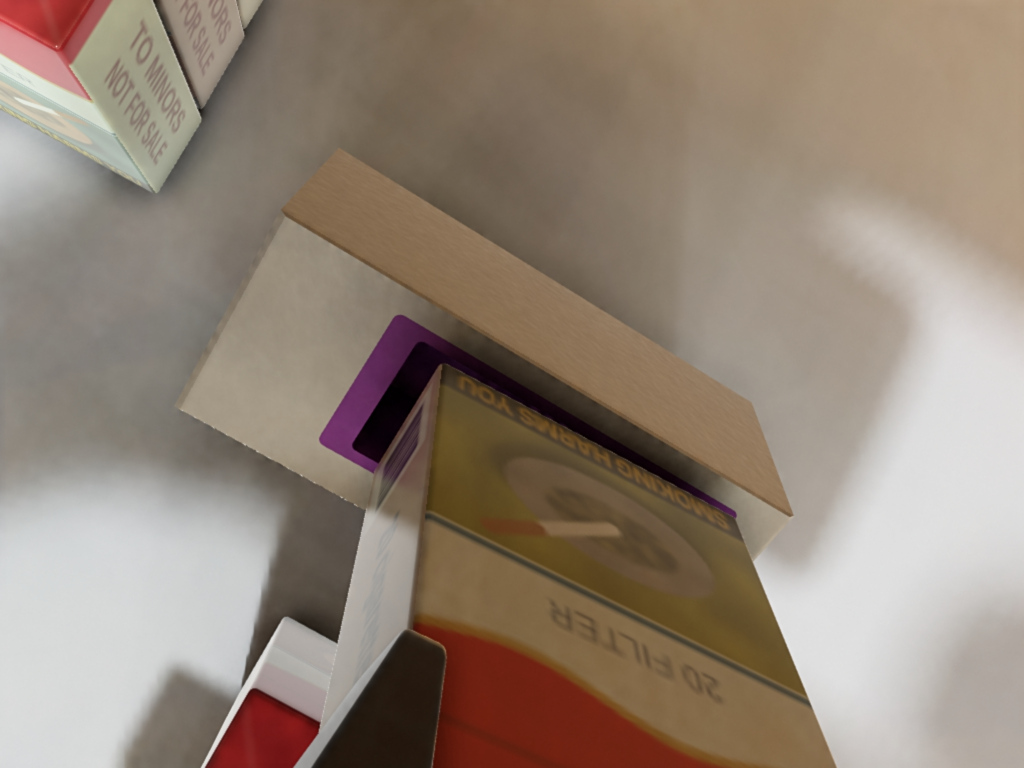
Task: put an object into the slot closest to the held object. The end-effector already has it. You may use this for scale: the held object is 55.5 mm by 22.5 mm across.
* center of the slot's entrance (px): [529, 478]
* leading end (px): [557, 494]
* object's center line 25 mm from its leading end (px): [568, 584]
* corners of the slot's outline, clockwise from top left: [419, 338], [707, 508], [627, 602], [349, 447]
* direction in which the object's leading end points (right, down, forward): [-0.02, -0.41, 0.91]
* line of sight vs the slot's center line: 30 degrees
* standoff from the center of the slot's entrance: 7 mm
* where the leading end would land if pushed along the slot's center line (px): [558, 473]
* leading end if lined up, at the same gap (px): [527, 499]
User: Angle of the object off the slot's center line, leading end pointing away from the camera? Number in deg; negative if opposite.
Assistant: 1
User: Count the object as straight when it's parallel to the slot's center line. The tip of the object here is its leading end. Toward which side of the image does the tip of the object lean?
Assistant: Left
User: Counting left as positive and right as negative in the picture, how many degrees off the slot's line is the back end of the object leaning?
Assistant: -4°
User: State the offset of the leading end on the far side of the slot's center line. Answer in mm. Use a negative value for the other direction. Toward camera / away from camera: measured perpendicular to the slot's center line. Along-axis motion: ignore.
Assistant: -1
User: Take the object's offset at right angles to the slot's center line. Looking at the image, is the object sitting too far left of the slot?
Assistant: No
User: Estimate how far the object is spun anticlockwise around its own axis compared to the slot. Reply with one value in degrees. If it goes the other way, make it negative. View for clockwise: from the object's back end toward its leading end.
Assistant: 1
